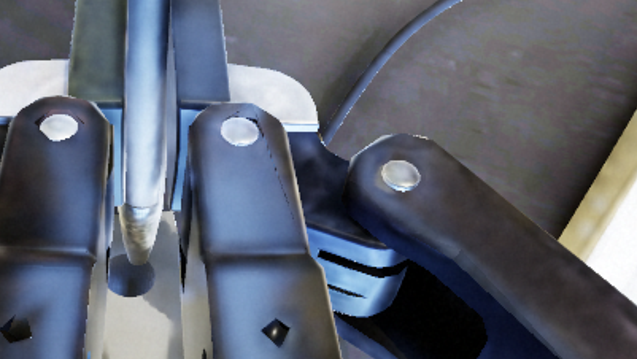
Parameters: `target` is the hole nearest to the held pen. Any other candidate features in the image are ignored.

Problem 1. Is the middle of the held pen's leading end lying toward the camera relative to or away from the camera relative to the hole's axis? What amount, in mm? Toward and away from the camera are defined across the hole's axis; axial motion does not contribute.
4.3 mm away

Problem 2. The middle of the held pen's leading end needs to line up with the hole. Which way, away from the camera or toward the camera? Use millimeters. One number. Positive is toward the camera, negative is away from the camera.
4.3

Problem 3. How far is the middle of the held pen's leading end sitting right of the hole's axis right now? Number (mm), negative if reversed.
1.3

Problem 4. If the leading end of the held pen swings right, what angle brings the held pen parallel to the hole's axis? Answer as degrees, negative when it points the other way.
-4.5

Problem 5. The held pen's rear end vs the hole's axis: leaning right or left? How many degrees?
4.5° left
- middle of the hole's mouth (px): (128, 275)
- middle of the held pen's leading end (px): (138, 258)
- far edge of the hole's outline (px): (132, 254)
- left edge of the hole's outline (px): (102, 270)
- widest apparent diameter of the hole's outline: 53 px
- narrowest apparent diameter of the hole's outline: 43 px
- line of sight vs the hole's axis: 36.7°
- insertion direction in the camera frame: [-0.15, 0.68, 0.72]
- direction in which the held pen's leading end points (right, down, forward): [-0.07, 0.68, 0.73]

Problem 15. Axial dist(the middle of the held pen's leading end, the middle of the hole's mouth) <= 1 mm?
yes
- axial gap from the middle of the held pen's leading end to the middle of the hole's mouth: 0.5 mm
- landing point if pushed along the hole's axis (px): (137, 259)
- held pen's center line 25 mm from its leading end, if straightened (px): (151, 178)
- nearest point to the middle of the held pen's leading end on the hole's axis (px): (129, 273)
